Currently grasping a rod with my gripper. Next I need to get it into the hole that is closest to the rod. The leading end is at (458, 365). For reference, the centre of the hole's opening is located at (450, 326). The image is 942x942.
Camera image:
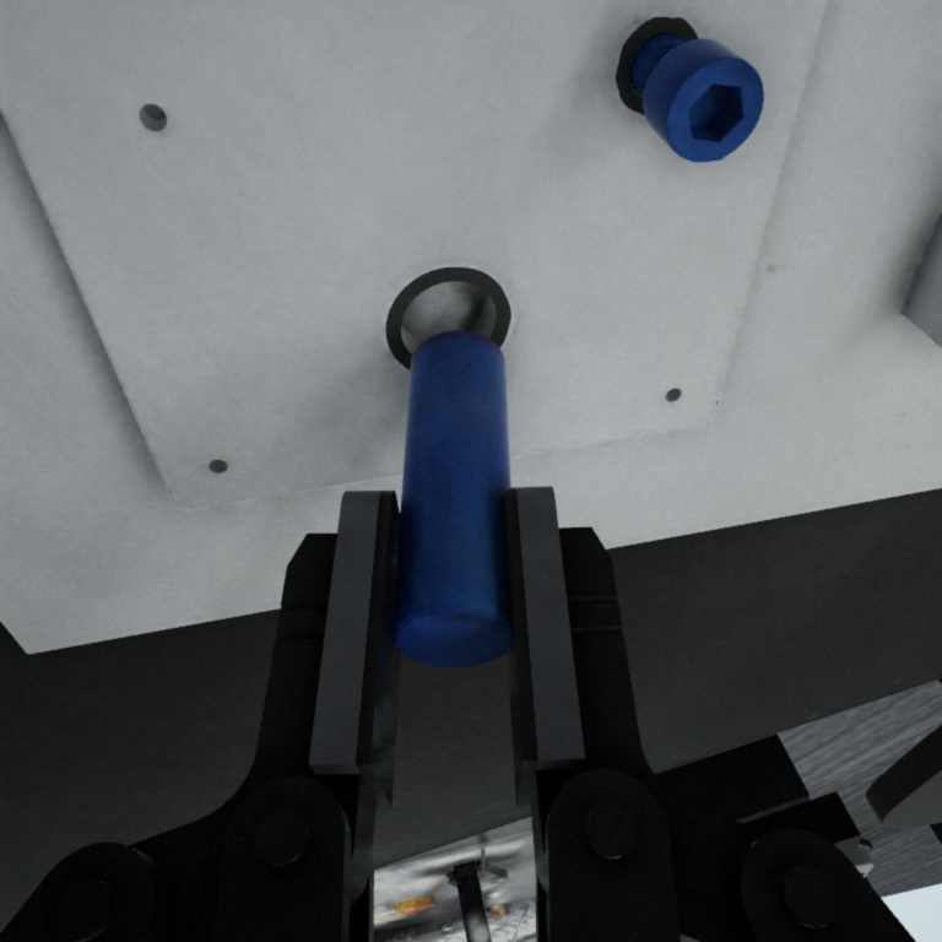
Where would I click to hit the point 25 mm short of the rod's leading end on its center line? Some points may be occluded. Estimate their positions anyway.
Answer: (457, 478)
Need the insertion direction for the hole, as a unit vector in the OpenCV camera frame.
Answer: [-0.21, -0.68, 0.70]
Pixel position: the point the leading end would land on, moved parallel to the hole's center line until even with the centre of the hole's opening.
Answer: (452, 346)
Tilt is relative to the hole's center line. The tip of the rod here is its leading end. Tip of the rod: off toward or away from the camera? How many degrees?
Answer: Toward, 3.0°
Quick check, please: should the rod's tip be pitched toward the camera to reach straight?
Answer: No
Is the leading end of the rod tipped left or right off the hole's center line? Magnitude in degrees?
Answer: 12.8° right
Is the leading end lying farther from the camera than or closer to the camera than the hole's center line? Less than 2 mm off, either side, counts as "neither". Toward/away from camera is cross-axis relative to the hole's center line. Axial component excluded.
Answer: farther
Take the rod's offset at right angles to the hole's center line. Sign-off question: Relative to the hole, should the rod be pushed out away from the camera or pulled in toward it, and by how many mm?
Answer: In toward the camera, 4.1 mm
